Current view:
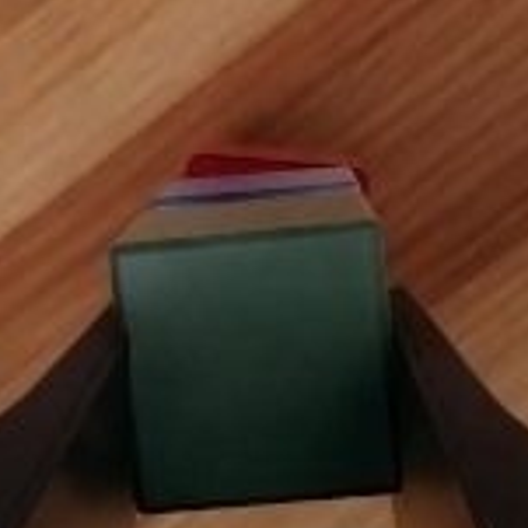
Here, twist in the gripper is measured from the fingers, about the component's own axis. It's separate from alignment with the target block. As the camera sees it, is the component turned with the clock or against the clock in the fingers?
against
